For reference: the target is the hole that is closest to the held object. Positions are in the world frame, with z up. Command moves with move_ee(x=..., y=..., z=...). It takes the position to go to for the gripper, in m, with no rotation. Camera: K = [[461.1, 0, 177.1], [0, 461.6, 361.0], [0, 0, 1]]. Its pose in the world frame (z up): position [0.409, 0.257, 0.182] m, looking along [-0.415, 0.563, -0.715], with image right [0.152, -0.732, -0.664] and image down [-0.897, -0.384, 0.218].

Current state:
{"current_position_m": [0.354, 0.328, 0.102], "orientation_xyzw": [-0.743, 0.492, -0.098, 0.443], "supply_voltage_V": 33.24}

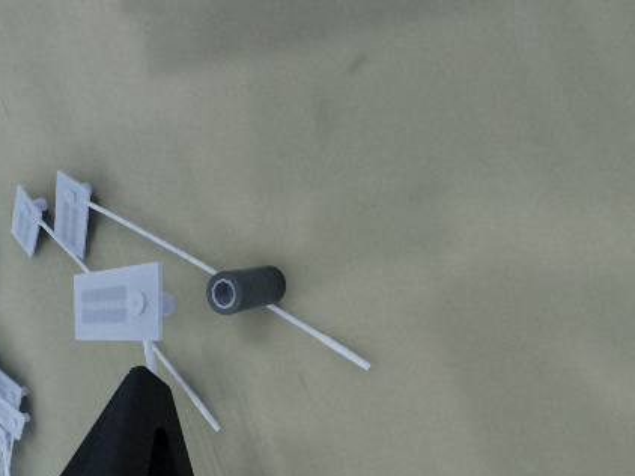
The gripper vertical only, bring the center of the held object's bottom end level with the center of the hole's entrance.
move_ee(x=0.354, y=0.328, z=0.075)
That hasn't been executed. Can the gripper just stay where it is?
move_ee(x=0.354, y=0.328, z=0.102)
